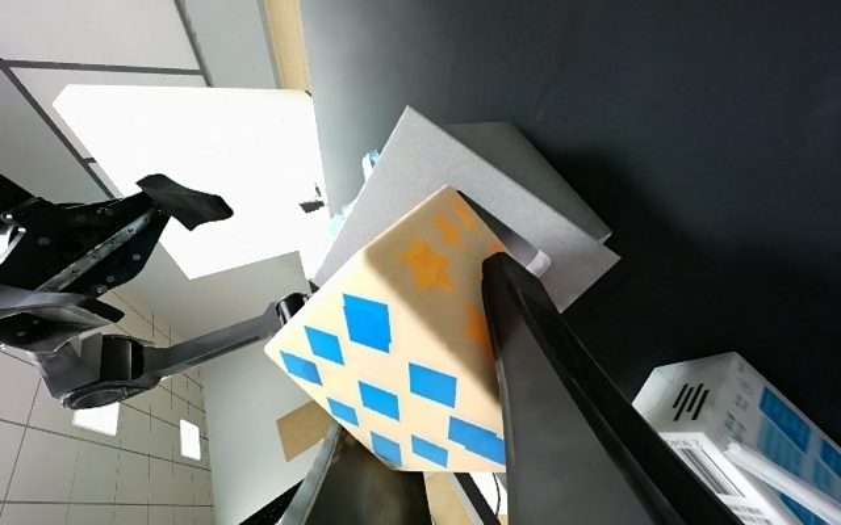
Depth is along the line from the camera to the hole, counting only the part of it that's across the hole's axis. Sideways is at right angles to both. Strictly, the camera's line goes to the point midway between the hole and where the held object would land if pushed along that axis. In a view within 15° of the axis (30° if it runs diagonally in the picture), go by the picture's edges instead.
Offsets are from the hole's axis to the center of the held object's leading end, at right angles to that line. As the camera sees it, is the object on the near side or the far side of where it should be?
the near side
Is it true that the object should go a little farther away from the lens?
Yes
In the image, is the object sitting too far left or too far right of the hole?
Left
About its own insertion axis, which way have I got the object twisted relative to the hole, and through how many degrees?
Clockwise, through 12.9 degrees.
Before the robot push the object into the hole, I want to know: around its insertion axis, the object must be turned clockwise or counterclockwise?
Counterclockwise
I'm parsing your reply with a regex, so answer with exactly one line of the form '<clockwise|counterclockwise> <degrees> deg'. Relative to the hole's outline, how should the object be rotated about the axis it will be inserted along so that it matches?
counterclockwise 12.9 deg
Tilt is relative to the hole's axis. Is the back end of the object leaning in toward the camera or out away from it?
away
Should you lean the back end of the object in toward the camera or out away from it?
toward
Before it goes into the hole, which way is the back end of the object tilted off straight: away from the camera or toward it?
The back end is tilted 16.3° away from the camera.
